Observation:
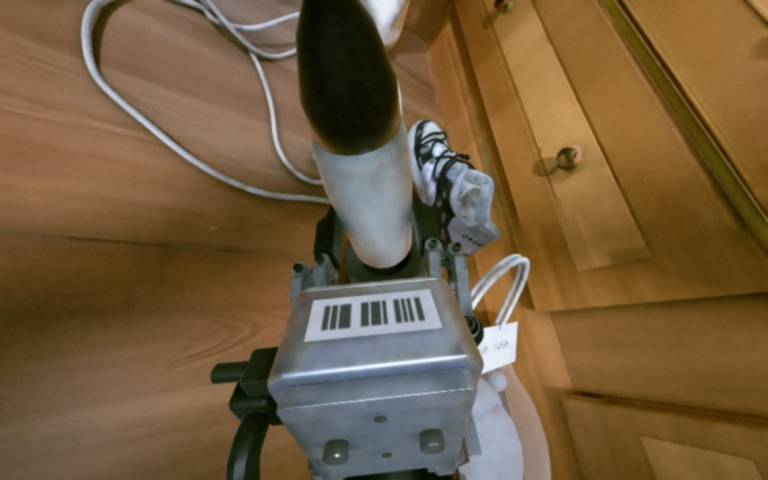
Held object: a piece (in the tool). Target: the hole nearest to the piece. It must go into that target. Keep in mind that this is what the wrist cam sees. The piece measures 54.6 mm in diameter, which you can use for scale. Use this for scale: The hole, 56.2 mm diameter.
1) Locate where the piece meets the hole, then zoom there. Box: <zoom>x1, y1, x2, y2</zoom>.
<zoom>140, 0, 540, 400</zoom>
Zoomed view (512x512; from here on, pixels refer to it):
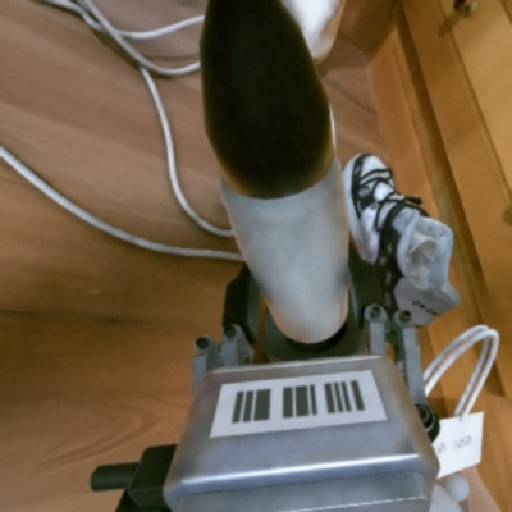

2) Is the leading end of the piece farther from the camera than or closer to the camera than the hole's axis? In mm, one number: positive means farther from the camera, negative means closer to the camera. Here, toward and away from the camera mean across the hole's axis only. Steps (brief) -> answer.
Leading end at [310, 310], hole at [313, 320]
Gap along the axis ≈ 29.3 mm
Pushed straight in, it lands at [314, 327]
Its miss has a component of 6.1 px closer to the camera
Scale that way ≈ 1.08 px/mm
Offset = 6.1 / 1.08 = 5.6 mm
=> -5.6

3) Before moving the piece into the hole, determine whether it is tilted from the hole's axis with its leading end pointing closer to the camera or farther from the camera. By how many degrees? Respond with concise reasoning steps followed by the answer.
If it were straight, the piece would be seen about 29° from end-on
It's seen about 28° from end-on
Its back end leans 29 - 28 = 1° closer to the camera, so its leading end points farther from the camera
=> Farther, 1°
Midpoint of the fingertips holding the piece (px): [298, 243]
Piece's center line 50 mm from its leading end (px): [302, 272]
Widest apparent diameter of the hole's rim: 68 px
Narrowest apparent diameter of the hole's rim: 60 px
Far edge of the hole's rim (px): [307, 293]
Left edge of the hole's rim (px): [280, 328]
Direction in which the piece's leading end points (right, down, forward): [0.10, 0.46, 0.88]
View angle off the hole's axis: 27°
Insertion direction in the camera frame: [0.10, 0.48, 0.87]
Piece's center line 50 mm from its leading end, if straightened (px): [302, 271]
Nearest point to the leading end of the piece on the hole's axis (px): [309, 303]
